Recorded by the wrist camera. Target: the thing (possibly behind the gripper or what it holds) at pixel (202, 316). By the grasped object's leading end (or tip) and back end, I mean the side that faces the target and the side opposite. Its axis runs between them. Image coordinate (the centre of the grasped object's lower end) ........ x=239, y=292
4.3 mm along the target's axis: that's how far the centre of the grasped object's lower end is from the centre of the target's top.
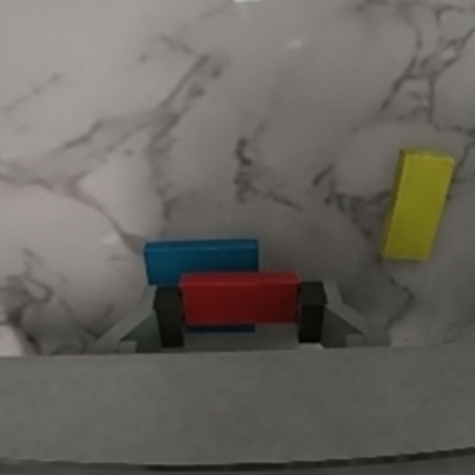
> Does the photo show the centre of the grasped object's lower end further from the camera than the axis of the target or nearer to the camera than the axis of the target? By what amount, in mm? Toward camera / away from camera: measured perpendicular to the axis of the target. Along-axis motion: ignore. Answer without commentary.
Nearer, 15.8 mm
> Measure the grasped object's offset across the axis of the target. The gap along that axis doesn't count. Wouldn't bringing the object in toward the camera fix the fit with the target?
No
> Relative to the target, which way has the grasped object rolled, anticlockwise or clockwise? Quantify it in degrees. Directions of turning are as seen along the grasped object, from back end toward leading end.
0 deg
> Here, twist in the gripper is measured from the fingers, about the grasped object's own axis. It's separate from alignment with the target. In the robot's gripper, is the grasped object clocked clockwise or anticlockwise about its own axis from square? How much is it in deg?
Clockwise, 1 deg
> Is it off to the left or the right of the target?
right
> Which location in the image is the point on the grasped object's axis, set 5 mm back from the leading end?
x=239, y=300
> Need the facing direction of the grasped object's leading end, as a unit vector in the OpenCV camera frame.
[0.02, -0.66, 0.75]
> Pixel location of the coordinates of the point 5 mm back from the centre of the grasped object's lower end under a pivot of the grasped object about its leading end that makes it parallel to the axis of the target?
x=239, y=301
